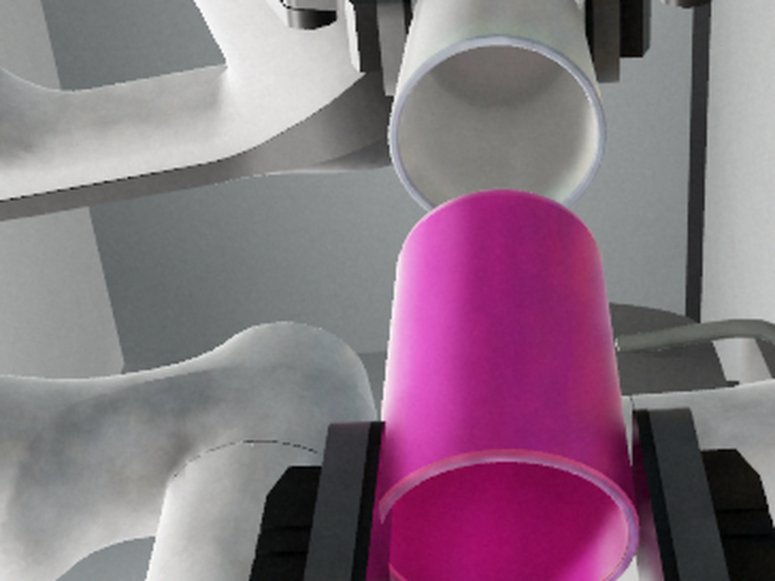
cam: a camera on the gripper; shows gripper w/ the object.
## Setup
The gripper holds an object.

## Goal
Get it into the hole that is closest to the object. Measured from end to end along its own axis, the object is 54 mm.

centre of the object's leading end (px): (499, 254)
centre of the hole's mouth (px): (497, 139)
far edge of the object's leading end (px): (502, 321)
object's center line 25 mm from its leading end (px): (503, 378)
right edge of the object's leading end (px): (592, 250)
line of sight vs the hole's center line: 25.6°
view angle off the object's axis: 41.7°
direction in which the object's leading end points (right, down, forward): [0.00, -0.68, 0.73]
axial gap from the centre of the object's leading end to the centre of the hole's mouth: 31.4 mm
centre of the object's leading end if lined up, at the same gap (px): (501, 232)
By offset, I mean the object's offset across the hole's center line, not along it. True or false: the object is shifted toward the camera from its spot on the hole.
False
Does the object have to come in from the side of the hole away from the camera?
Yes
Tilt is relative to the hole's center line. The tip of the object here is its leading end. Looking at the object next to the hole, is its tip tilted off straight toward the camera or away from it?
Its tip is tilted off toward the camera.
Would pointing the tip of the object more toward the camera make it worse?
Yes
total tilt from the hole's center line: 11.4°
